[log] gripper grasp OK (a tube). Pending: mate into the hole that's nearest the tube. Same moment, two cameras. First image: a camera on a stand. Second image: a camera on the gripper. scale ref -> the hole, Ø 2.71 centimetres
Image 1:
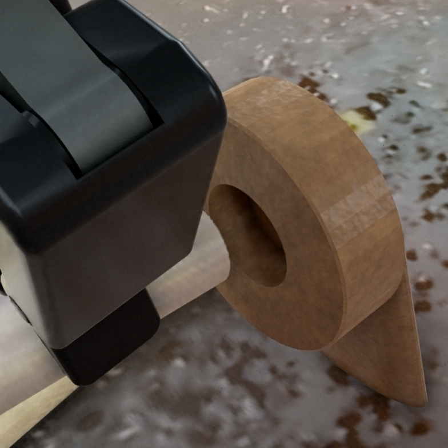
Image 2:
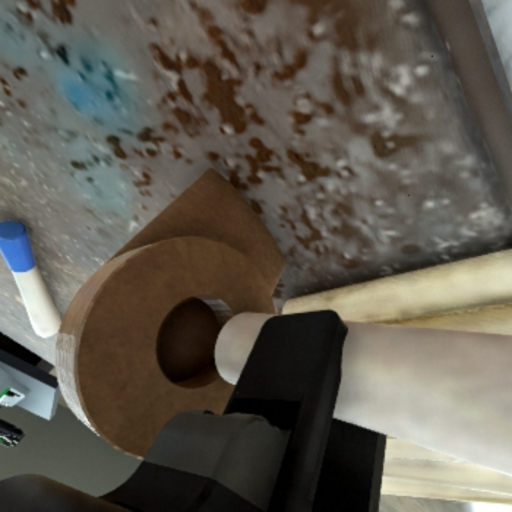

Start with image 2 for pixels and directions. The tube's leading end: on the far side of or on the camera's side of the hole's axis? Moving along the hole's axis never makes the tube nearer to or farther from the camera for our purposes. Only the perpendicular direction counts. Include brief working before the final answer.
Image 2: leading end at (243, 347), hole at (201, 340)
Image 1: leading end at (202, 239), hole at (246, 236)
Let g be the gap along the axis, d the offset away from image 2's camera, and s the offset downward in image 2
s ≈ 0.5 mm
In image 2 it looks 13.3 mm out along the axis: 0.51 g + 0.86 d = 13.3
In image 1 it looks 9.1 mm out along the axis: 0.89 g + 0.42 d - 0.16 s = 9.1
Solving: g = 4.2 mm, d = 13.0 mm
So: Far side
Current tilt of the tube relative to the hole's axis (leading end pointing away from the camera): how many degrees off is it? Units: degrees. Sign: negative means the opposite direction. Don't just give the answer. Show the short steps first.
Leading end at (243, 347)
50 mm back along its center line: (387, 376)
If it were straight, that would be at (385, 366)
The difference has a component of 3.1 px away from the camera
At about 2.22 px/mm, that's 3.1 / 2.22 = 1.4 mm
Its rear end leans asin(1.4 / 50) = 2° that way, so its leading end points towards the camera
So: -2
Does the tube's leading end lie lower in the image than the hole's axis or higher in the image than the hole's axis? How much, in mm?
0.5 mm lower
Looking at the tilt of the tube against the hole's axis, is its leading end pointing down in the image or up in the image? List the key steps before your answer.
Leading end at (243, 347)
50 mm back along its center line: (387, 376)
If it were straight, that would be at (385, 366)
The difference has a component of 9.6 px down in the image
At about 4.87 px/mm, that's 9.6 / 4.87 = 2.0 mm
Its rear end leans asin(2.0 / 50) = 2° that way, so its leading end points up in the image
So: Up
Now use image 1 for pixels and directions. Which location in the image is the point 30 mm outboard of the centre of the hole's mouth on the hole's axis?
(138, 305)
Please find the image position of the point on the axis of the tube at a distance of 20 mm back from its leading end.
(130, 279)
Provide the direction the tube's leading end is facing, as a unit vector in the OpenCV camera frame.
[0.71, -0.41, 0.57]
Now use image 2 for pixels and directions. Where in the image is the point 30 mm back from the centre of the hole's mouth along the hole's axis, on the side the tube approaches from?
(267, 348)
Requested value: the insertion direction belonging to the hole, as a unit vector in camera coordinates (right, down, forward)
[-0.75, 0.12, 0.65]
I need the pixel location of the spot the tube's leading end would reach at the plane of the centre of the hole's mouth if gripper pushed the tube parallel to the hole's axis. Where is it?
(236, 346)
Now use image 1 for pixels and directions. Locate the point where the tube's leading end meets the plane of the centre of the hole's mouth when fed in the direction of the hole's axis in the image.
(216, 231)
